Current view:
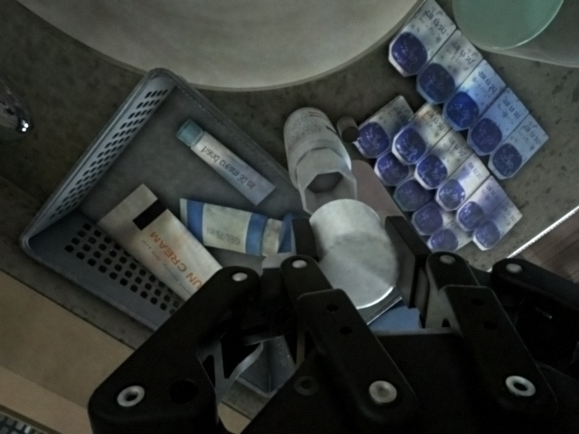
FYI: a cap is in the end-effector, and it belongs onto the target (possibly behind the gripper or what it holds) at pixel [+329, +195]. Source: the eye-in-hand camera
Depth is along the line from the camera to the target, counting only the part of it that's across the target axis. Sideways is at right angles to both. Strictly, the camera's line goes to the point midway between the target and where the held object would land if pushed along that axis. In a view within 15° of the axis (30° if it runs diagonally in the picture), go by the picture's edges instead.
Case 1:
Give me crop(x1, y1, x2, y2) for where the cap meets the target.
crop(250, 140, 420, 310)
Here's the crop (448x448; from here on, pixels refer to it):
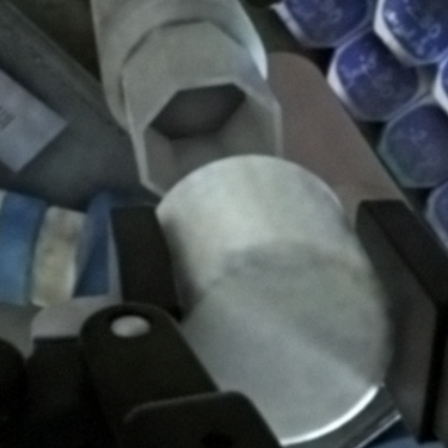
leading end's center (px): (244, 246)
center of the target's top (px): (210, 146)
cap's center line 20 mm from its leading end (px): (265, 303)
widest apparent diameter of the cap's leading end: 204 px
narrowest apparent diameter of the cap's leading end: 179 px
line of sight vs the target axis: 26°
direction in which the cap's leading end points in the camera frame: [-0.04, -0.39, 0.92]
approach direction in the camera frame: [-0.06, -0.45, 0.89]
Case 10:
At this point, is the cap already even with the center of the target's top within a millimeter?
no
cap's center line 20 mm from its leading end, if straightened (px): (267, 311)
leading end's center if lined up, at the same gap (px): (232, 207)
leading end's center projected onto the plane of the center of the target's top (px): (221, 182)
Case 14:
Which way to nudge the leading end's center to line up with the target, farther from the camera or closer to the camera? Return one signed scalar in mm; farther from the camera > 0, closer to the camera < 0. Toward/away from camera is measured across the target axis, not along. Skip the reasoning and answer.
-7.8
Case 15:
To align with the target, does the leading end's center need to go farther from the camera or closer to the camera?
closer
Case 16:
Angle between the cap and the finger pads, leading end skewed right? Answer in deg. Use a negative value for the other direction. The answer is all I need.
1
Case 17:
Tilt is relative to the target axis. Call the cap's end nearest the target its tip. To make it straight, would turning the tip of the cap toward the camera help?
Yes
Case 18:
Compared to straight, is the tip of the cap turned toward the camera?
No
